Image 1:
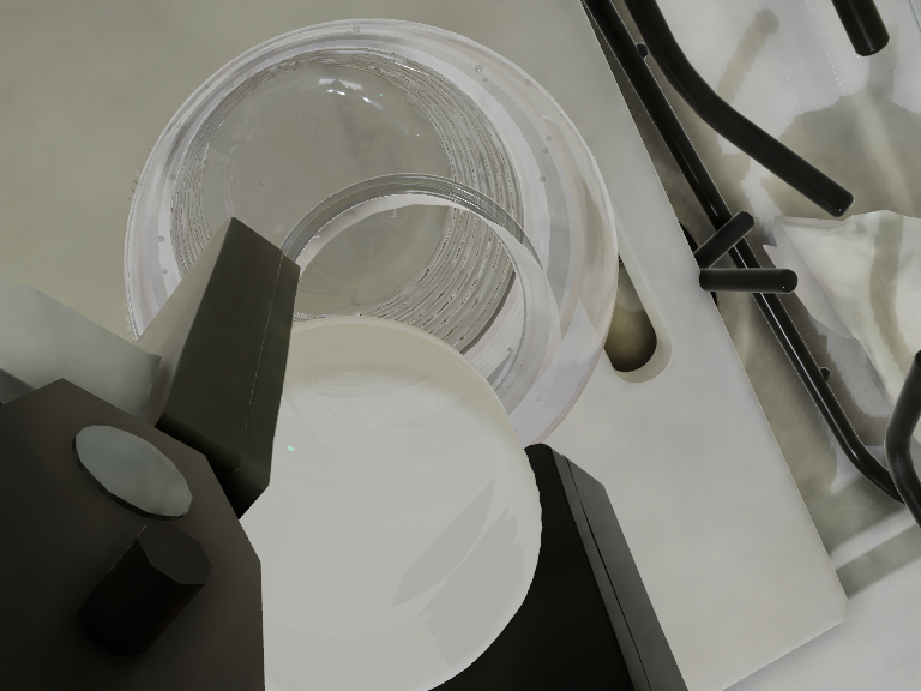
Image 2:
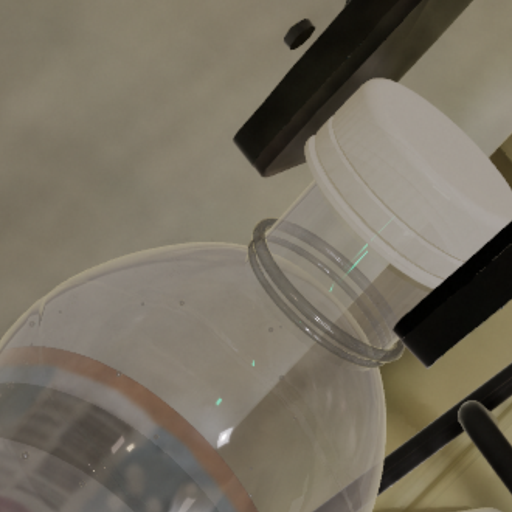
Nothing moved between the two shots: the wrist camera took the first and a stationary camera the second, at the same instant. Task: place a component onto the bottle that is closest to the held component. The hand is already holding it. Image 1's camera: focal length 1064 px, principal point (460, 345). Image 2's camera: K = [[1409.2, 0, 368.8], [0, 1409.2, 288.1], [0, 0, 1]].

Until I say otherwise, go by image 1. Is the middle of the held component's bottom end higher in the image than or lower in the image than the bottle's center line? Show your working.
Leading end at (348, 482), bottle at (407, 324)
Gap along the axis ≈ 16.3 mm
Pushed straight on, it lands at (338, 426)
Its miss has a component of 99.6 px toward the bottom of the picture
Scale that way ≈ 9.96 px/mm
Offset = 99.6 / 9.96 = 10.0 mm
Answer: lower
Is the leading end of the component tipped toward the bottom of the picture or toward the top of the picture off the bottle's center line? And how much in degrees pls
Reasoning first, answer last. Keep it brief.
Leading end at (348, 482)
10 mm back along its center line: (356, 534)
If it were straight, that would be at (356, 527)
The difference has a component of 7.2 px toward the bottom of the picture
At about 12.67 px/mm, that's 7.2 / 12.67 = 0.6 mm
Its tail end leans asin(0.6 / 10) = 3° that way, so its leading end points toward the top of the picture
Answer: up, 3°
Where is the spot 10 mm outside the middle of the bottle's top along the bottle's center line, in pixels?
(420, 346)
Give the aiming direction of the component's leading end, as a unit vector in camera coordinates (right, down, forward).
[-0.16, -0.27, 0.95]
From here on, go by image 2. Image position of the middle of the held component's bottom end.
(386, 213)
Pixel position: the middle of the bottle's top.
(333, 283)
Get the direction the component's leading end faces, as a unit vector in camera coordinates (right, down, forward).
[-0.66, 0.66, 0.35]
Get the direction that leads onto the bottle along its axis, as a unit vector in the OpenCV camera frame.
[-0.65, 0.70, 0.30]
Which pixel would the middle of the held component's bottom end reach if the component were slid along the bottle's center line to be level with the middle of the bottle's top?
(308, 298)
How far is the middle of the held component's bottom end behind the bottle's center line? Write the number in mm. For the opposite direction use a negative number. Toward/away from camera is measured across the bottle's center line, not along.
-12.1
